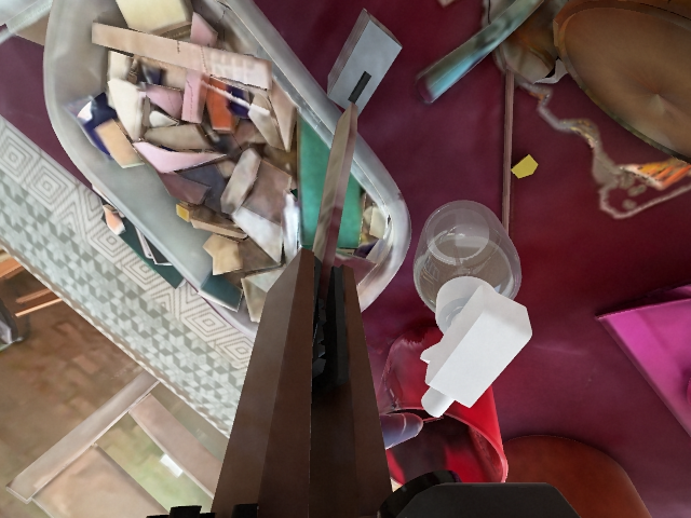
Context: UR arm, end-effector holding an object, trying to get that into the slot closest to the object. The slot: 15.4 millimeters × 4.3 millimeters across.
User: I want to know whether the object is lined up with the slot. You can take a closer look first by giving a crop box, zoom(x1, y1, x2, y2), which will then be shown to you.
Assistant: zoom(270, 30, 430, 190)
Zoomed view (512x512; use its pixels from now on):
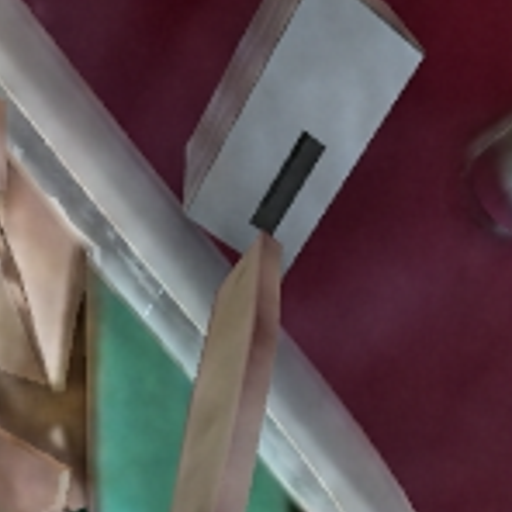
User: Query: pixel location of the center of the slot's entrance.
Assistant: (286, 185)
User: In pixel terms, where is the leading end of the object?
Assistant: (248, 267)
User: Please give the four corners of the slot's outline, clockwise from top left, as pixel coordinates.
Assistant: (303, 129), (326, 147), (270, 238), (248, 222)
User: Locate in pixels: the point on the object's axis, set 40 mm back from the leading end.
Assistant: (217, 441)
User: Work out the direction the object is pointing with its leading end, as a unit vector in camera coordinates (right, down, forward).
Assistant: [0.11, -0.84, 0.53]
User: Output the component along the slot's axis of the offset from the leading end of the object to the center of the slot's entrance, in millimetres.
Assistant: 13 mm
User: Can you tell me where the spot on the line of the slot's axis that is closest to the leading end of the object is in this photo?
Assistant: (292, 212)
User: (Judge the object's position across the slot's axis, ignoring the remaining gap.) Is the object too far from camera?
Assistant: Yes
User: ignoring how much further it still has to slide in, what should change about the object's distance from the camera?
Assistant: make it closer
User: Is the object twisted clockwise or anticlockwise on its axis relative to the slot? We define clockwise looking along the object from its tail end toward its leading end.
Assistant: clockwise
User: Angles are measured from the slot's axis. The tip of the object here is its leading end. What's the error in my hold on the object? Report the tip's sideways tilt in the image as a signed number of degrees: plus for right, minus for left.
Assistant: 10°
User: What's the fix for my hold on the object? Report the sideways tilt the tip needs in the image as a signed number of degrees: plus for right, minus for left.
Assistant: -10°
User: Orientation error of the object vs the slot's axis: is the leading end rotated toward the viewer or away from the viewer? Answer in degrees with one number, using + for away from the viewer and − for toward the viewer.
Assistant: -10
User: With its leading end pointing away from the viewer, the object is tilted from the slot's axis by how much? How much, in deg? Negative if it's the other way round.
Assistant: -10
